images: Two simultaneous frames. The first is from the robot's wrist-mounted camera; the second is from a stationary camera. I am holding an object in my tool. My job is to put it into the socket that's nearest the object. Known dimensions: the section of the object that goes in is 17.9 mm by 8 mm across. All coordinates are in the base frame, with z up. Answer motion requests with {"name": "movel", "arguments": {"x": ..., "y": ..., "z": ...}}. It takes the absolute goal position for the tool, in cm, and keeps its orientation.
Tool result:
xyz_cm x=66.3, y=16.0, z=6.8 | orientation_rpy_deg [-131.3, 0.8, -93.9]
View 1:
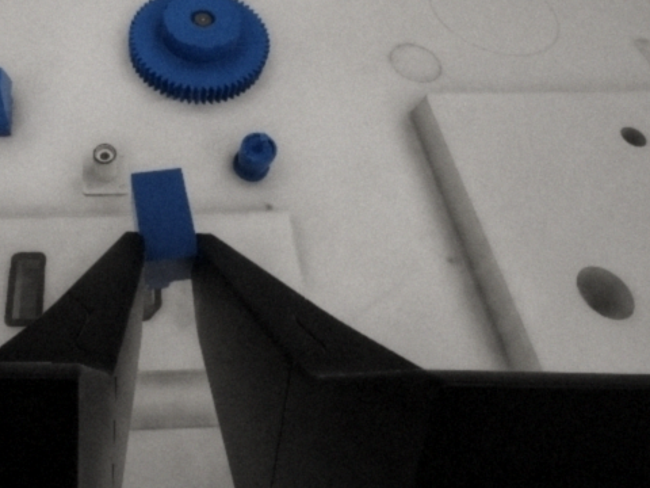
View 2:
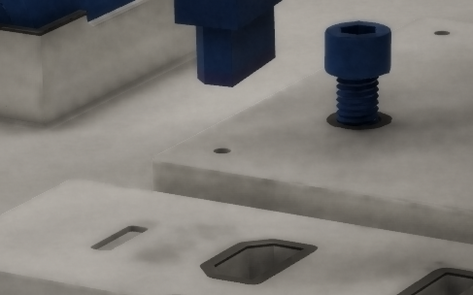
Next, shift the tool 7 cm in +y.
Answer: {"name": "movel", "arguments": {"x": 66.3, "y": 23.0, "z": 6.8}}
